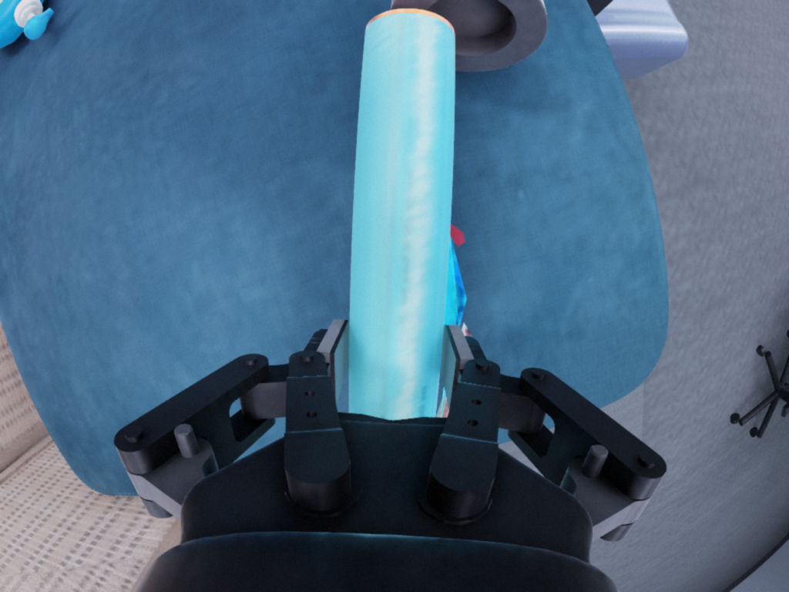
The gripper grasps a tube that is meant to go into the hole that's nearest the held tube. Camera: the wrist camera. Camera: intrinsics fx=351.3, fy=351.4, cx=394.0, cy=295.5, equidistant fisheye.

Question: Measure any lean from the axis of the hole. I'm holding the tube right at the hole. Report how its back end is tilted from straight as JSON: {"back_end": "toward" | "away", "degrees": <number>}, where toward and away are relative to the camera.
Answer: {"back_end": "away", "degrees": 12}

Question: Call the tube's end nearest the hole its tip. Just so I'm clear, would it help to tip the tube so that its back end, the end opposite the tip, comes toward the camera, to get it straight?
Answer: Yes

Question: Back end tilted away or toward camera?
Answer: away

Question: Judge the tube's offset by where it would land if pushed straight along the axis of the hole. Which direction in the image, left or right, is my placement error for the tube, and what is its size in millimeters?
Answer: Left, 28 mm

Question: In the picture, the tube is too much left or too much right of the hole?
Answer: Too much left

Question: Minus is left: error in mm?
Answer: -28 mm
